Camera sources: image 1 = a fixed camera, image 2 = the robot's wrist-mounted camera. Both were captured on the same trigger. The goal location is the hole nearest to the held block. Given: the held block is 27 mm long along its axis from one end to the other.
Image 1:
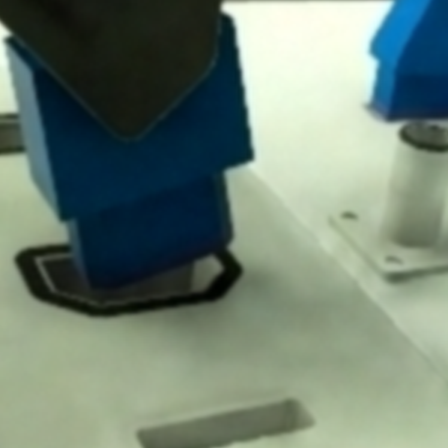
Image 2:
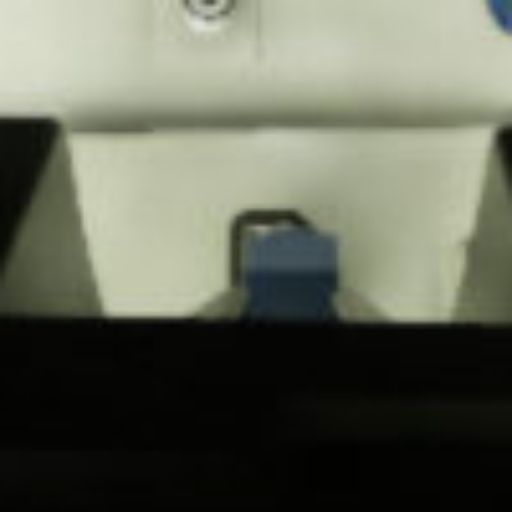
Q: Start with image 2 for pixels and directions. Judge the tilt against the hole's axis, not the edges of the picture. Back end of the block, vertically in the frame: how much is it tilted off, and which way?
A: 14°, down
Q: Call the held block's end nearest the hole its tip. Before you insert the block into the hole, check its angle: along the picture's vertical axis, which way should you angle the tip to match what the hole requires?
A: Down
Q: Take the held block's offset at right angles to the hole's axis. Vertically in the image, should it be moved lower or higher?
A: Lower
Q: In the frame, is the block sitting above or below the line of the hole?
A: Above
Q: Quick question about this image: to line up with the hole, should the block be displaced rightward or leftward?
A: It should be displaced leftward.
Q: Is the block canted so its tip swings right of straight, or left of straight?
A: Right
